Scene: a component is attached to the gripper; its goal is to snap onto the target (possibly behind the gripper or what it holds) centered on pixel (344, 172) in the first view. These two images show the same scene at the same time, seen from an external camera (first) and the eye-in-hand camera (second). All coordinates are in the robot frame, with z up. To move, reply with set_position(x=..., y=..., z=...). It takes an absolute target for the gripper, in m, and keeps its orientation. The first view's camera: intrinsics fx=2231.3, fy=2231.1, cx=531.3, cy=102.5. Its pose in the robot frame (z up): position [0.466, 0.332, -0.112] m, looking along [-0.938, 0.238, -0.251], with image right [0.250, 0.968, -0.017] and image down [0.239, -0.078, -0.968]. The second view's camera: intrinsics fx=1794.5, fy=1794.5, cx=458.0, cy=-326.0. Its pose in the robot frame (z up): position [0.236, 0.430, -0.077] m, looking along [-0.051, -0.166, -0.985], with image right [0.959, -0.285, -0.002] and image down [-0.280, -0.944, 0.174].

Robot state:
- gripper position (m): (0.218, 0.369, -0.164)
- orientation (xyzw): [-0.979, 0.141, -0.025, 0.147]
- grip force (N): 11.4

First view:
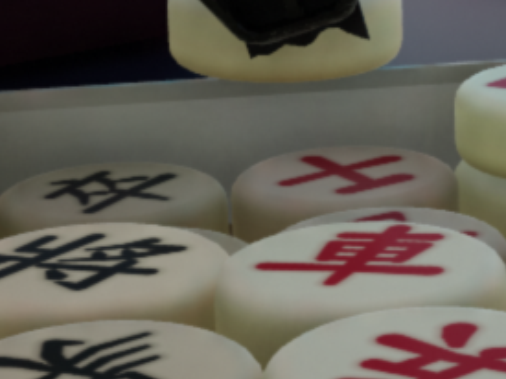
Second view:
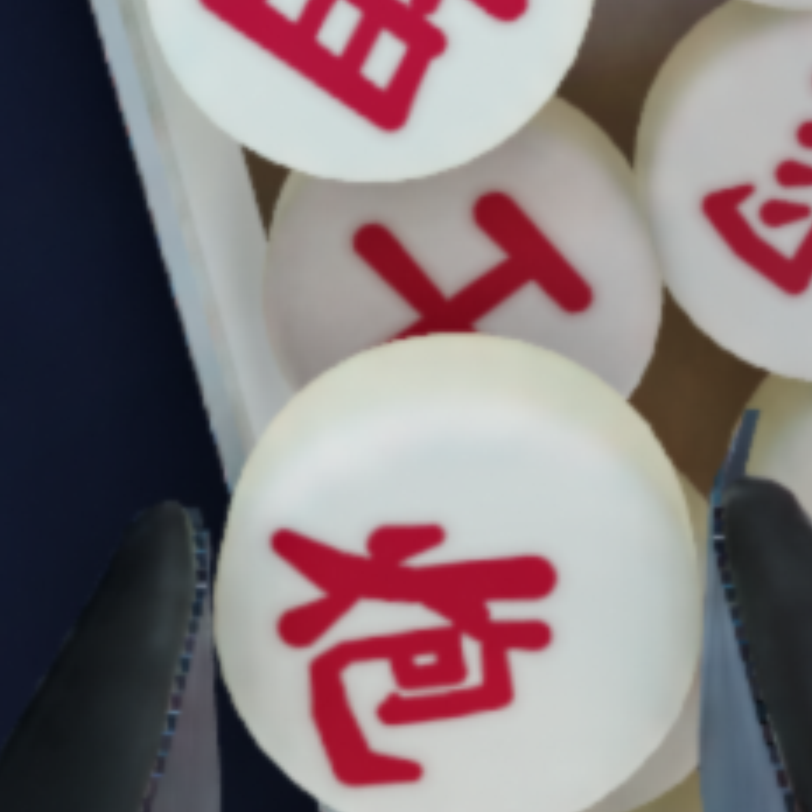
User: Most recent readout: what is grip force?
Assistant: 11.4 N
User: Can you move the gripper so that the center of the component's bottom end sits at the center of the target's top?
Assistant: set_position(x=0.220, y=0.375, z=-0.178)
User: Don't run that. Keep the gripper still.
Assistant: set_position(x=0.218, y=0.369, z=-0.164)
